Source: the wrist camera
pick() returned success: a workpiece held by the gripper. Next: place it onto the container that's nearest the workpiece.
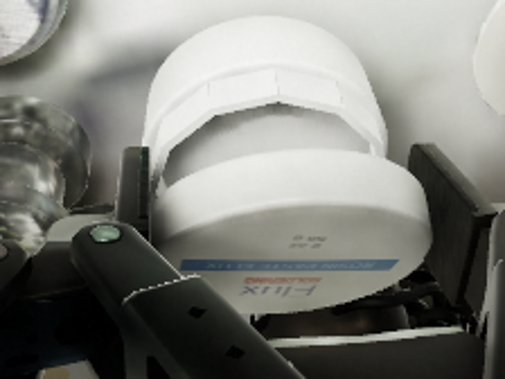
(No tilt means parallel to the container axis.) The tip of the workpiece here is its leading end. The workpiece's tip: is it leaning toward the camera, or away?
toward
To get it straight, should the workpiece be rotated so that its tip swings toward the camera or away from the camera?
Away from the camera
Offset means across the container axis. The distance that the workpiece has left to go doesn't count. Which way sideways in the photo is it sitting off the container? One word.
right
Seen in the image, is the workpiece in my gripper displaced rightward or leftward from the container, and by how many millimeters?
Rightward, 2.7 mm
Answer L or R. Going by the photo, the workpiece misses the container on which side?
R
